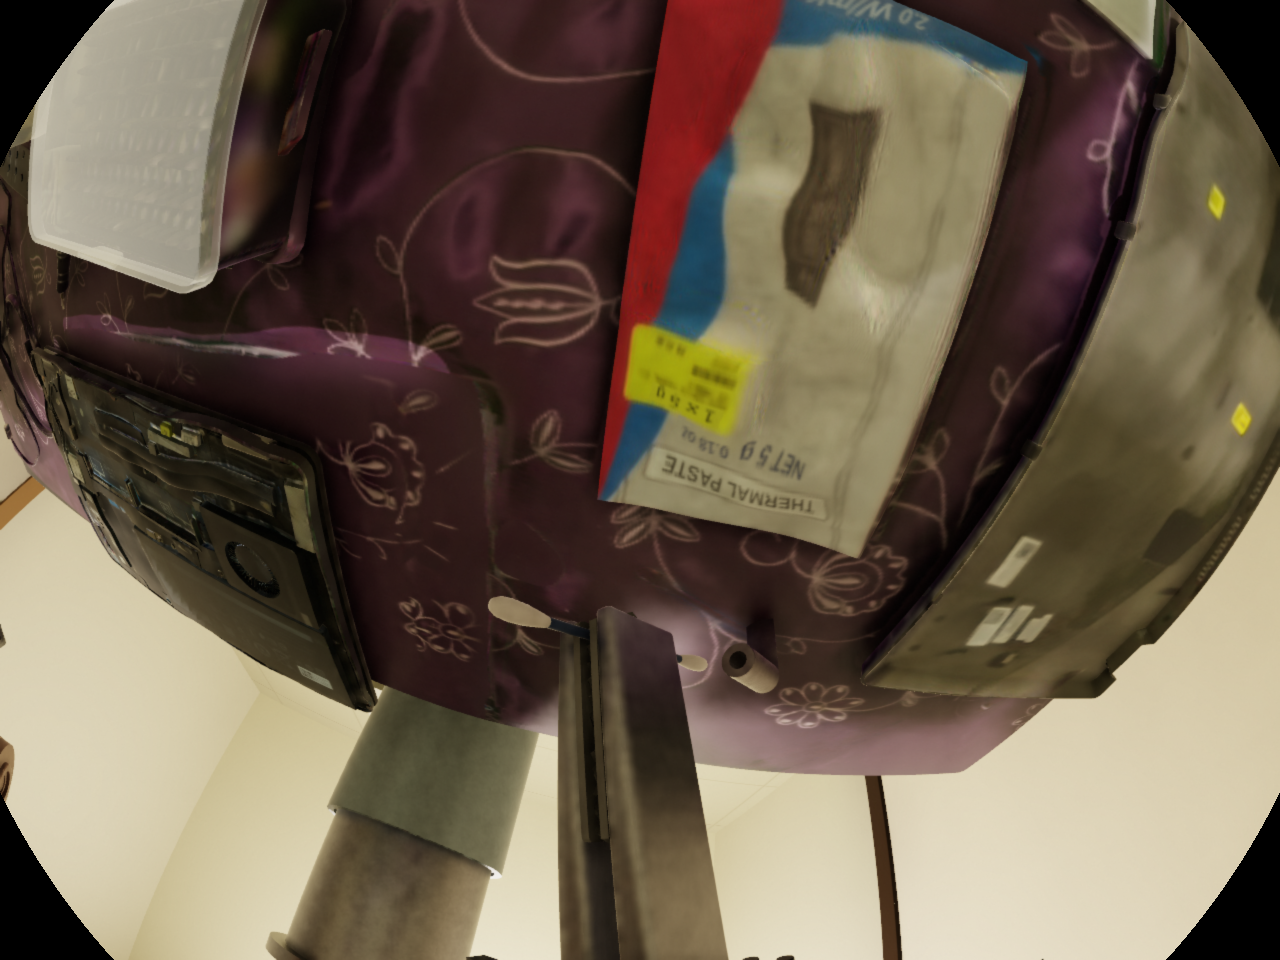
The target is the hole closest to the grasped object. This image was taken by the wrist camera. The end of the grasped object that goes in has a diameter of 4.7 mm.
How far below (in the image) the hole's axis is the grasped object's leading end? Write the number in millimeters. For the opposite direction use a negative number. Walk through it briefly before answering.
Leading end at (704, 665), hole at (737, 660)
Gap along the axis ≈ 16.6 mm
Pushed straight in, it lands at (727, 678)
Its miss has a component of 15.6 px toward the bottom of the picture
Scale that way ≈ 2.76 px/mm
Offset = 15.6 / 2.76 = 5.7 mm
=> 5.7
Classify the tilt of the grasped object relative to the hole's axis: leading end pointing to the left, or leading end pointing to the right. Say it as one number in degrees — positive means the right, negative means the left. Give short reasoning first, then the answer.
Leading end at (704, 665)
50 mm back along its center line: (596, 636)
If it were straight, that would be at (606, 604)
The difference has a component of 10.9 px to the left
At about 3.6 px/mm, that's 10.9 / 3.6 = 3.0 mm
Its rear end leans asin(3.0 / 50) = 3° that way, so its leading end points to the right
=> 3
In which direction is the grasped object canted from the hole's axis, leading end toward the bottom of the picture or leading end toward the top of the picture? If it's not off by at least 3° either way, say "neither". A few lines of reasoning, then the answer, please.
Leading end at (704, 665)
50 mm back along its center line: (596, 636)
If it were straight, that would be at (606, 604)
The difference has a component of 28.2 px toward the bottom of the picture
At about 3.88 px/mm, that's 28.2 / 3.88 = 7.3 mm
Its rear end leans asin(7.3 / 50) = 8° that way, so its leading end points toward the top of the picture
=> Up
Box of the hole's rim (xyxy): [729, 651, 746, 669]
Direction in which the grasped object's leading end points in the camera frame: [0.59, 0.42, 0.69]
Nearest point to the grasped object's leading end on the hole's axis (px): (716, 645)
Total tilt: 9°
